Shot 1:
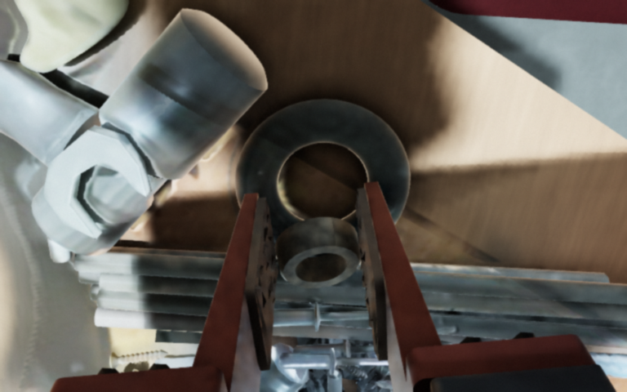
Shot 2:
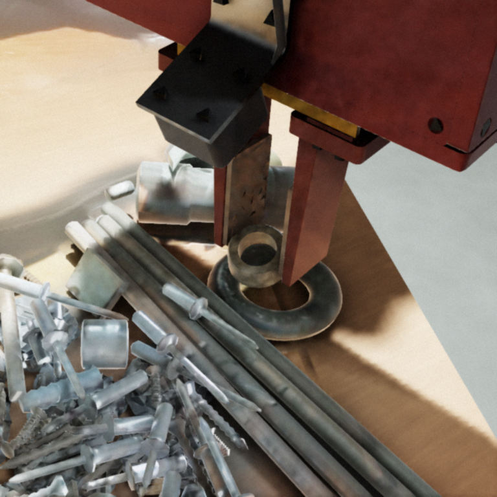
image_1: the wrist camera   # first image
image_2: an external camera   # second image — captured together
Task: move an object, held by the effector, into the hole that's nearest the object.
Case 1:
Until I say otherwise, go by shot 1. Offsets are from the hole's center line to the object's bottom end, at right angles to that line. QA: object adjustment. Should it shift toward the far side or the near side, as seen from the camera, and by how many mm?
Near side, 9 mm

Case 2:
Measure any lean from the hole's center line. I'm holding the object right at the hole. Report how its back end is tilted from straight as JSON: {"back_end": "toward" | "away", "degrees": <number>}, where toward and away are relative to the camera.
{"back_end": "away", "degrees": 26}

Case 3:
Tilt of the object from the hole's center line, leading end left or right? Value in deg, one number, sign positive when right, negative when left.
-5

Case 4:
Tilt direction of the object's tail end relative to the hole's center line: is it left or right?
right
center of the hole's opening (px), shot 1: (323, 191)
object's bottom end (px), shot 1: (316, 242)
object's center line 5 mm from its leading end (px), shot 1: (319, 257)
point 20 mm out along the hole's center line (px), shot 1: (327, 223)
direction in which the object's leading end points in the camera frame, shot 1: [-0.15, -0.76, 0.63]
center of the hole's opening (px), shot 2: (276, 280)
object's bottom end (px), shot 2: (259, 259)
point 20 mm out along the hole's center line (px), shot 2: (284, 239)
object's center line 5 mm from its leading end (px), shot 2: (258, 253)
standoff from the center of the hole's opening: 13 mm
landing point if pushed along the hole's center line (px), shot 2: (254, 287)
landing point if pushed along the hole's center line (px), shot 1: (314, 220)

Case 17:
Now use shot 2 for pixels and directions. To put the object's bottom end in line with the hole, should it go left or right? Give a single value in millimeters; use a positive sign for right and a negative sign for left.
8

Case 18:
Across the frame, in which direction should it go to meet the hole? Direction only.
right

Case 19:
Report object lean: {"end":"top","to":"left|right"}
{"end":"top","to":"left"}
